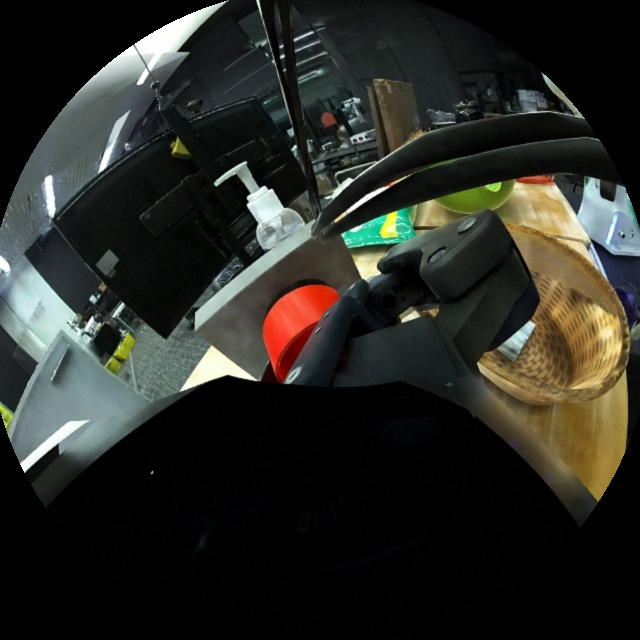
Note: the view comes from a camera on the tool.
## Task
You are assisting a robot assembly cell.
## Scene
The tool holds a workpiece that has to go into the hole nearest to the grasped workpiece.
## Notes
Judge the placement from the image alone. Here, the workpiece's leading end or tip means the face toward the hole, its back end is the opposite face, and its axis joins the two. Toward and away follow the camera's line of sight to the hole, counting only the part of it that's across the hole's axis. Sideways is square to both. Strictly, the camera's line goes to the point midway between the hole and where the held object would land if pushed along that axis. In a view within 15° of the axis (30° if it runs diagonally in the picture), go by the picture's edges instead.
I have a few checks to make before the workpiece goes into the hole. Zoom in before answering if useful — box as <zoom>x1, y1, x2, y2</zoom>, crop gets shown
<zoom>200, 220, 360, 380</zoom>
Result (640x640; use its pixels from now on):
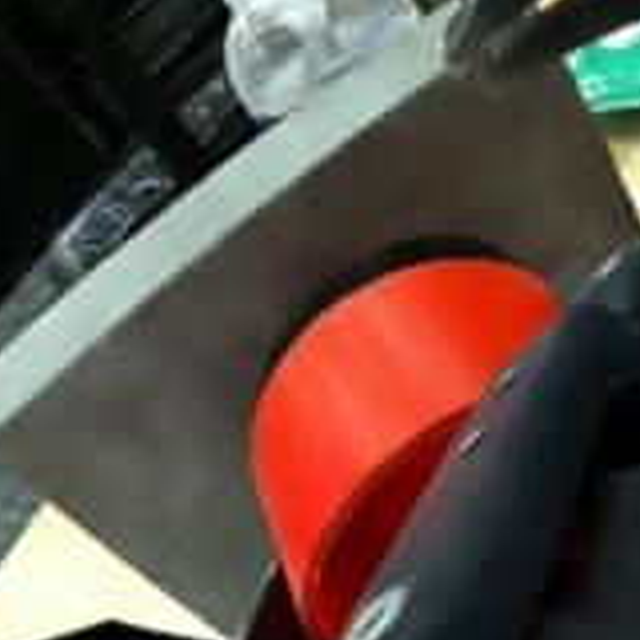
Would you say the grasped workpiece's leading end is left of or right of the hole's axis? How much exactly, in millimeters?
Left, 1.6 mm
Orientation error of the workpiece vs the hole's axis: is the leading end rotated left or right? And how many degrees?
Right, 4°
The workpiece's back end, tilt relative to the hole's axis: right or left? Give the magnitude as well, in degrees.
Left, 4°
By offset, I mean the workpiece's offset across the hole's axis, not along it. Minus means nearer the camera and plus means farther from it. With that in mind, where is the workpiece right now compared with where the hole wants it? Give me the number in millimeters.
-9.3 mm
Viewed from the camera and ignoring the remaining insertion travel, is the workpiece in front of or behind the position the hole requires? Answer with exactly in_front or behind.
in_front
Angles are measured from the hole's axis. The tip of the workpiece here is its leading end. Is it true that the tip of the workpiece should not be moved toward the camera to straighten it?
Yes
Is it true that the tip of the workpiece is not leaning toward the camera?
No
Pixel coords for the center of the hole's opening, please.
(418, 390)
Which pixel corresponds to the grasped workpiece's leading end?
(423, 411)
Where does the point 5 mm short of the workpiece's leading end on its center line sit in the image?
(435, 430)
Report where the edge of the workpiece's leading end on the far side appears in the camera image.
(492, 497)
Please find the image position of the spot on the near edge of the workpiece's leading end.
(333, 298)
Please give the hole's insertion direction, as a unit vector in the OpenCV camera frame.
[-0.43, -0.49, 0.76]
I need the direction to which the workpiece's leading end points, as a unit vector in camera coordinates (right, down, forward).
[-0.42, -0.59, 0.69]
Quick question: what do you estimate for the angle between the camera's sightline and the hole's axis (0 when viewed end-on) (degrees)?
38°
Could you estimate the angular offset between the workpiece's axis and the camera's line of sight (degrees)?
45°
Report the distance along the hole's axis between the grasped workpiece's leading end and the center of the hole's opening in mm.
17.2 mm
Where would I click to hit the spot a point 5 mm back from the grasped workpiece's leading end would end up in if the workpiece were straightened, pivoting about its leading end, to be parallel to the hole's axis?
(435, 427)
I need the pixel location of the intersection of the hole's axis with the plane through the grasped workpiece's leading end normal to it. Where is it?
(456, 439)
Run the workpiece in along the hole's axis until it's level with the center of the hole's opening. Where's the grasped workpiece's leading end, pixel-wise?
(387, 363)
